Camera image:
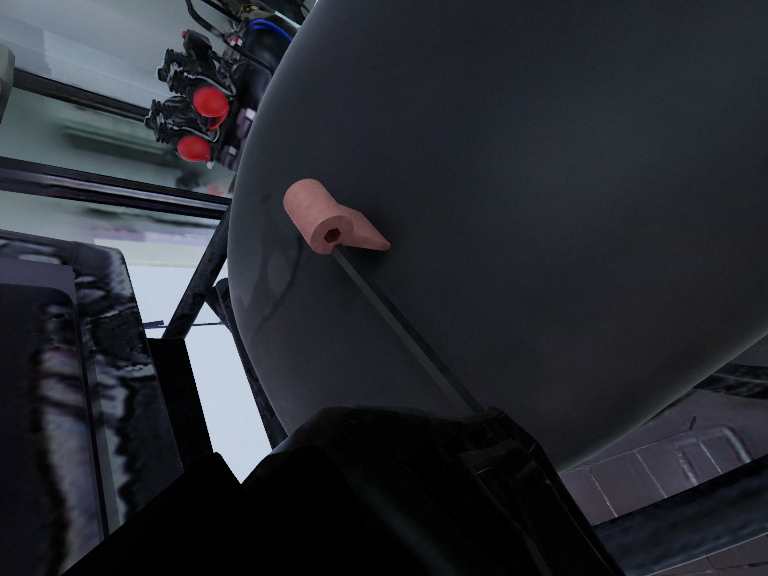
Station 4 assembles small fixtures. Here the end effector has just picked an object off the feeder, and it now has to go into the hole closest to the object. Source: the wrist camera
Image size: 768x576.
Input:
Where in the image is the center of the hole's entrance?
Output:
[332, 235]
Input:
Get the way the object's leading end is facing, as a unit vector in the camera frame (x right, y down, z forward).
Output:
[-0.56, -0.65, 0.51]
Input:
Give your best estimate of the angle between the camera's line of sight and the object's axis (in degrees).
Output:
50°
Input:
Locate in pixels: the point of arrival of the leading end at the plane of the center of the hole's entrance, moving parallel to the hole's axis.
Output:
[332, 242]
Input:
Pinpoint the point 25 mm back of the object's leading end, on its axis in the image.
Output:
[377, 298]
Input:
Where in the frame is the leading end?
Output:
[337, 249]
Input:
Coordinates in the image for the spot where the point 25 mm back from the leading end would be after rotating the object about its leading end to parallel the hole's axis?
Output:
[375, 299]
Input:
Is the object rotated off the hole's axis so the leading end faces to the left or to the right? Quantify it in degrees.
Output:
left, 2°
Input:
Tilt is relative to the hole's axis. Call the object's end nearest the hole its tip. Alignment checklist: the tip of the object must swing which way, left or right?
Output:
right
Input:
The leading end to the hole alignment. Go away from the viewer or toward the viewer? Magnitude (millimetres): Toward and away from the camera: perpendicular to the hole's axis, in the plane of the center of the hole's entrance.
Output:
toward, 2 mm
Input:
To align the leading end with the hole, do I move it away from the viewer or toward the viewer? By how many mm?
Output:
toward, 2 mm
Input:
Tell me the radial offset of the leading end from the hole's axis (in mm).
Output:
3 mm
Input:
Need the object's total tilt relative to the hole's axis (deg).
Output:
2°
